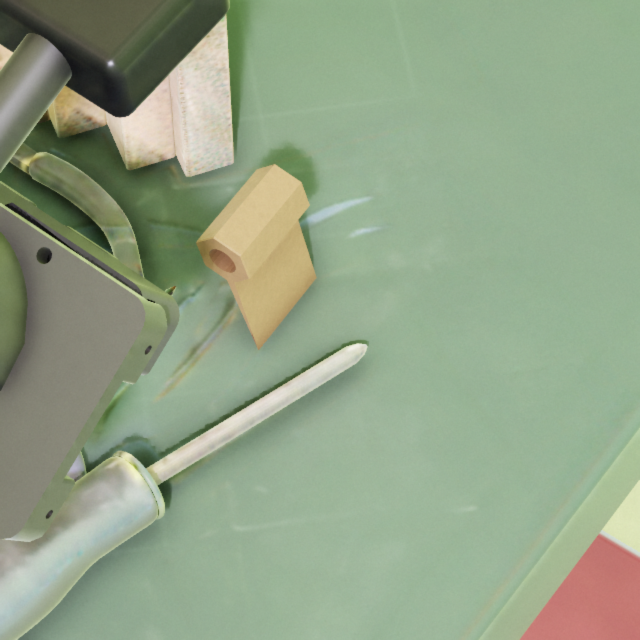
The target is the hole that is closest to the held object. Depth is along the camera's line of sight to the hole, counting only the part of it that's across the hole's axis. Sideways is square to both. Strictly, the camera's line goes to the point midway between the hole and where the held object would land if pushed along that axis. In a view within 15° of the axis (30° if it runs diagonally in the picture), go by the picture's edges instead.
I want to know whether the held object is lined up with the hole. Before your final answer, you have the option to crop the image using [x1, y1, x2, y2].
[160, 200, 270, 310]
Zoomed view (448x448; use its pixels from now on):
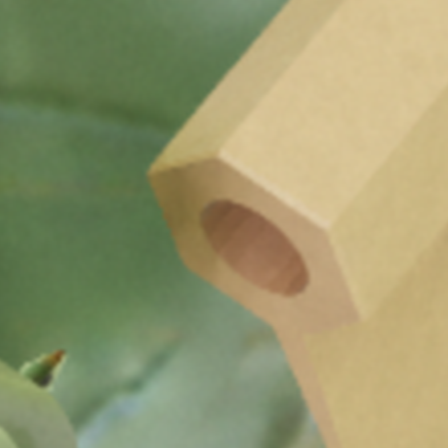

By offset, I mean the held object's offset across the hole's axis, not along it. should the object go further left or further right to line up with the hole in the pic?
further right

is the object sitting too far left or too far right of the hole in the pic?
too far left

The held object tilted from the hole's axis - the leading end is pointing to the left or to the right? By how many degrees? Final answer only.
7° right

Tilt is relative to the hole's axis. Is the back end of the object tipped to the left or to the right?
left

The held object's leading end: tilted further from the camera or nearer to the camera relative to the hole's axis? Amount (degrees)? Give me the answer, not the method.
1° further
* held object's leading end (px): (62, 353)
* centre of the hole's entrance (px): (254, 248)
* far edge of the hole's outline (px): (234, 271)
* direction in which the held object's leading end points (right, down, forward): [0.62, -0.61, 0.49]
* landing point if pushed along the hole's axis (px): (195, 195)
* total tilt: 7°
